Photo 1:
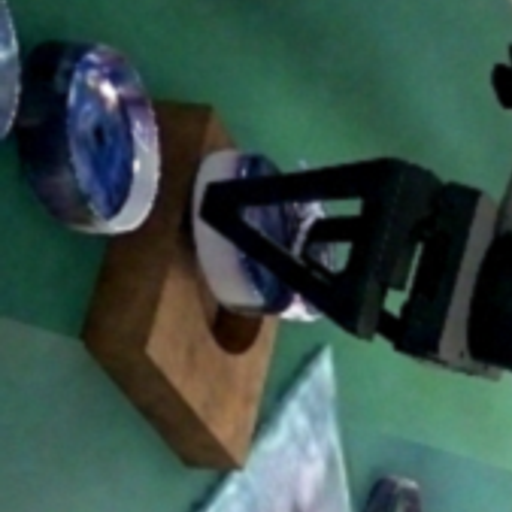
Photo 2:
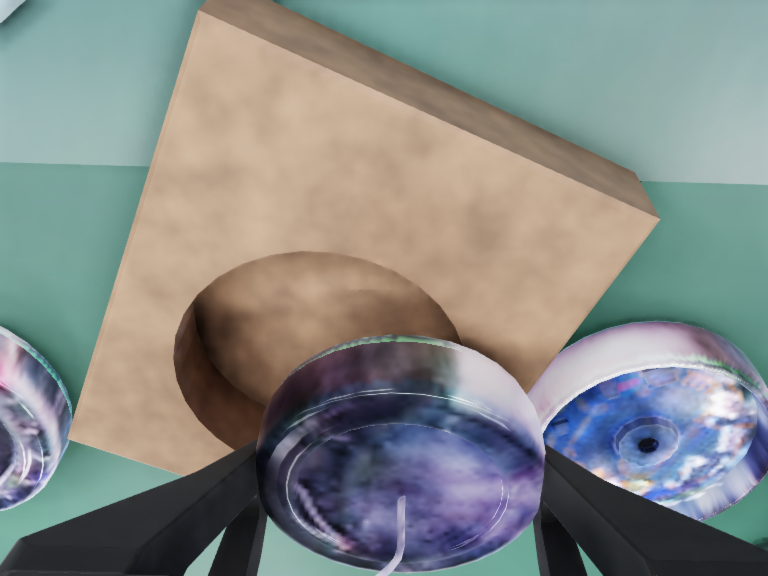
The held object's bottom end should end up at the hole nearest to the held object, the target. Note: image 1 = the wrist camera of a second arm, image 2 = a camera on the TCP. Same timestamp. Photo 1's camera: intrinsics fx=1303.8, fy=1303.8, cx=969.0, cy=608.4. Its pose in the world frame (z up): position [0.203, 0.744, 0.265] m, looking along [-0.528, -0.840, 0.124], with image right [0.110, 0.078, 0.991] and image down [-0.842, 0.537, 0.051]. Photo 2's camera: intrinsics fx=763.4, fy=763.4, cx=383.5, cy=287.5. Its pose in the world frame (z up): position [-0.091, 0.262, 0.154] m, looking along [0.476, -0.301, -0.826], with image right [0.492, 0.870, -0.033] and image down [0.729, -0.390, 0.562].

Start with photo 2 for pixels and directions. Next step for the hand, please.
Tilt the held object's tail end 3 degrees nearer to the camera, pivoting on its leading end. Shift the held object 19.7 mm to the left and 11.0 mm nearer to the camera. Then slide it straight in.
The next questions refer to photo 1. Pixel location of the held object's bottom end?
[228, 234]
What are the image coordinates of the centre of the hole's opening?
[233, 273]
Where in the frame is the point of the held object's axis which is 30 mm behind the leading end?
[306, 236]
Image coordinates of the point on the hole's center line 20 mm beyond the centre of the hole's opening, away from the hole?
[284, 277]
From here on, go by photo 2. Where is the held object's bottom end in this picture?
[400, 433]
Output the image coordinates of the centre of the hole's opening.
[320, 376]
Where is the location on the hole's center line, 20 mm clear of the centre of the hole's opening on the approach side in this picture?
[310, 439]
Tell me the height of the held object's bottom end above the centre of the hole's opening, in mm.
5.3 mm
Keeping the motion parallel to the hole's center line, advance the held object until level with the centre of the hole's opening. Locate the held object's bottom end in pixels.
[400, 417]
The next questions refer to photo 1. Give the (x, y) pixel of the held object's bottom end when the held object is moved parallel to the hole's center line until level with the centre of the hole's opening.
[214, 232]
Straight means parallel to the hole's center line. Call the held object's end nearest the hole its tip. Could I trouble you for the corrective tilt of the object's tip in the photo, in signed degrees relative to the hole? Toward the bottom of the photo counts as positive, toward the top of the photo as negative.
-3°
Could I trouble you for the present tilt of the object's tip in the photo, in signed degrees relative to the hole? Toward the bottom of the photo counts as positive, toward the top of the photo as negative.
+3°
